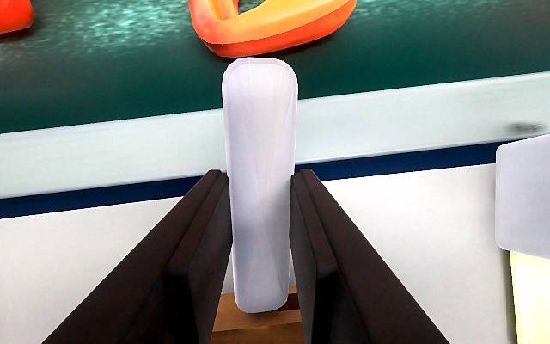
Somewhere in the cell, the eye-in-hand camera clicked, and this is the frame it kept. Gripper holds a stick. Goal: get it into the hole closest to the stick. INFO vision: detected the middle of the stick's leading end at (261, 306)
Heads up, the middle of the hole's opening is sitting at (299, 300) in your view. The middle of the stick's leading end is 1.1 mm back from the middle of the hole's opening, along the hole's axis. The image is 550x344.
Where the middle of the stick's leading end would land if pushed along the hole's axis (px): (262, 309)
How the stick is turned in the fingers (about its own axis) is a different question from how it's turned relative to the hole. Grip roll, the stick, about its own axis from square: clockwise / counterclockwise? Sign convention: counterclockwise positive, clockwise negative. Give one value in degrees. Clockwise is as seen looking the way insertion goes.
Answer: 7
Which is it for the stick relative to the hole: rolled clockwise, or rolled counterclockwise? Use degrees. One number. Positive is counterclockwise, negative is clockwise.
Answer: 8
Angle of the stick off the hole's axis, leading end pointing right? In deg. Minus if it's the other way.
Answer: -7
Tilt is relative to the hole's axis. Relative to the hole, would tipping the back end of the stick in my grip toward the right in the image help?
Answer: No
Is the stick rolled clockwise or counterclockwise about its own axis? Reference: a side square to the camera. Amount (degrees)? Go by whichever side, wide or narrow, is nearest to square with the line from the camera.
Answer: 5° counterclockwise
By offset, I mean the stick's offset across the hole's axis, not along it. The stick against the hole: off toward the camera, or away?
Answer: toward the camera
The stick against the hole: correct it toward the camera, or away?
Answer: away
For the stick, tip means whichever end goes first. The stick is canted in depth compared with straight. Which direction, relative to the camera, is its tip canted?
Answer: Away from the camera
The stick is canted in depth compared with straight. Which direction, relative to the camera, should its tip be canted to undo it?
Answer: Toward the camera
